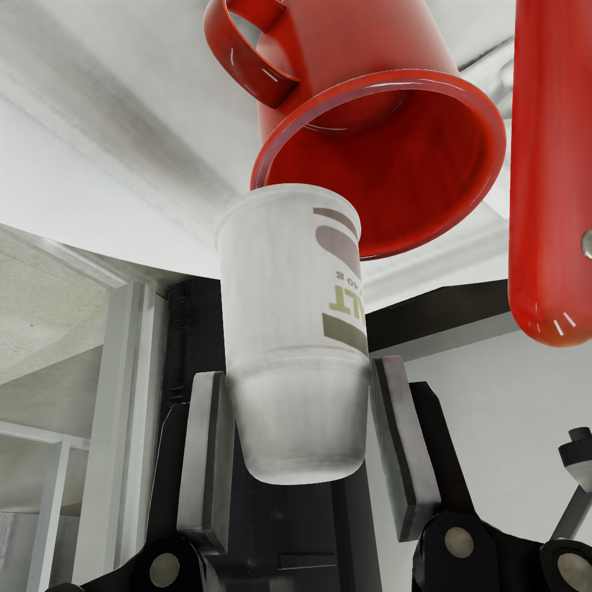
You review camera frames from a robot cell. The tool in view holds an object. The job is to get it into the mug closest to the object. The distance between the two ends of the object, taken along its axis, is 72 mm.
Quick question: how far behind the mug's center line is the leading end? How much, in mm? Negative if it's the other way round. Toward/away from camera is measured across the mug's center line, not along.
-17.8
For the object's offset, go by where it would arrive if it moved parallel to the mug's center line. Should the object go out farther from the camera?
Yes
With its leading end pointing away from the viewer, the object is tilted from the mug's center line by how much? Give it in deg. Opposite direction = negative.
-1
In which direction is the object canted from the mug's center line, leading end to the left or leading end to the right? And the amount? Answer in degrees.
Right, 1 degree
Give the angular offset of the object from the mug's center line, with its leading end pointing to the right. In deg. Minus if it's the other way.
+1
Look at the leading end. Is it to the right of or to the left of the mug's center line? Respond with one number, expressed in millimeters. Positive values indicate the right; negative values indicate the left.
-32.3
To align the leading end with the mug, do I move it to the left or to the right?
Right
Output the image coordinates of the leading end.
(287,233)
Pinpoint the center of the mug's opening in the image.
(377,190)
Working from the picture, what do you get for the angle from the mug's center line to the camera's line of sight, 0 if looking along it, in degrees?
48 degrees
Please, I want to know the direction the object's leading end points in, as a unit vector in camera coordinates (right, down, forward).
[-0.07, -0.87, 0.49]
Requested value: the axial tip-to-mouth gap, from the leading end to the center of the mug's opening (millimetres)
25.9 mm
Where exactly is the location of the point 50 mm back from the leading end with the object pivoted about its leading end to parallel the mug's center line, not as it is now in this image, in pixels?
(303,385)
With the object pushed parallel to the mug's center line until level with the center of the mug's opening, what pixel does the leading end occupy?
(281,174)
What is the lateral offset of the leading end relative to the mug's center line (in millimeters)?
36.8 mm
